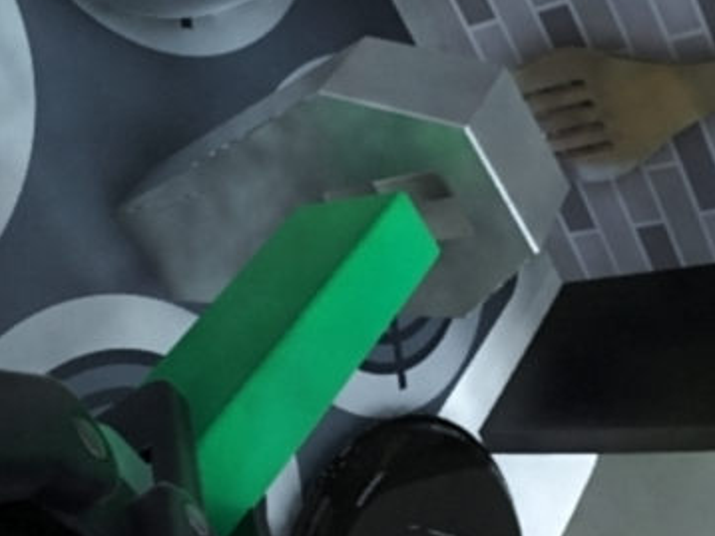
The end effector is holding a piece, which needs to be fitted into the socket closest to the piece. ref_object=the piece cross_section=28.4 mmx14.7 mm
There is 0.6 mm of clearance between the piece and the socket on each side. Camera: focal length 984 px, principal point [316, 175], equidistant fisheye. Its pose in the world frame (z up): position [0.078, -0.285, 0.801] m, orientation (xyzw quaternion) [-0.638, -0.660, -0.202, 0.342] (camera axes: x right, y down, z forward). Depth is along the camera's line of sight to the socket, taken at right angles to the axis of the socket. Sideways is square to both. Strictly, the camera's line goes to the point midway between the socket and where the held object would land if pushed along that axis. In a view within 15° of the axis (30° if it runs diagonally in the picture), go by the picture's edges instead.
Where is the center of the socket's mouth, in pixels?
[395, 213]
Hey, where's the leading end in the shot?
[367, 227]
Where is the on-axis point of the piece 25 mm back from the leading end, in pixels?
[293, 319]
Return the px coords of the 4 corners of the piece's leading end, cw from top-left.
[296, 204], [405, 186], [444, 251], [334, 262]
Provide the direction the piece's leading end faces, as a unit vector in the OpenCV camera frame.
[0.53, -0.60, 0.60]
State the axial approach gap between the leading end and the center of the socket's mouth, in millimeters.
9.7
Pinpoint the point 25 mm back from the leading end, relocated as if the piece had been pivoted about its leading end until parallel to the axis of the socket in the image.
[302, 321]
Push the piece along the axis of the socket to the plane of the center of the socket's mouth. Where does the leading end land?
[390, 194]
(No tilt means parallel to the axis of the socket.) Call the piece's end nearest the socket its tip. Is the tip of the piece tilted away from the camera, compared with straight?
No
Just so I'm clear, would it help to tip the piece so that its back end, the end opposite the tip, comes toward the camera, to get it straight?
Yes
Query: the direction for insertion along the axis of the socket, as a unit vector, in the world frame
[-0.69, 0.72, 0.00]
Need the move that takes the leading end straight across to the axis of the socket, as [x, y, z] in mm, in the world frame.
[3.2, 3.1, -1.4]
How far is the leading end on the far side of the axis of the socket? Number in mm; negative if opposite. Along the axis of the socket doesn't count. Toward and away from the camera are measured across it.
-3.6
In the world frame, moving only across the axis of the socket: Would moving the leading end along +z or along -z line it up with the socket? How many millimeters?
1.4 mm -z
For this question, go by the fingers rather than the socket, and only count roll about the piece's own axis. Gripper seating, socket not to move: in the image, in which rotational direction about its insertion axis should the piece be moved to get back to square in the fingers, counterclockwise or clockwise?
Counterclockwise
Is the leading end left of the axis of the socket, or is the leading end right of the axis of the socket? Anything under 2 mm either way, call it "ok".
Left
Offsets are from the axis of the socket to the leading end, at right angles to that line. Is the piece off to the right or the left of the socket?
It's off to the left.
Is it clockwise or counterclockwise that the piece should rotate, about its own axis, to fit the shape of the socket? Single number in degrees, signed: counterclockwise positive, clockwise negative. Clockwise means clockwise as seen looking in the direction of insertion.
0
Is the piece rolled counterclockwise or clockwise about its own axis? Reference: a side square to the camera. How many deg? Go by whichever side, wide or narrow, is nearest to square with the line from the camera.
30° clockwise
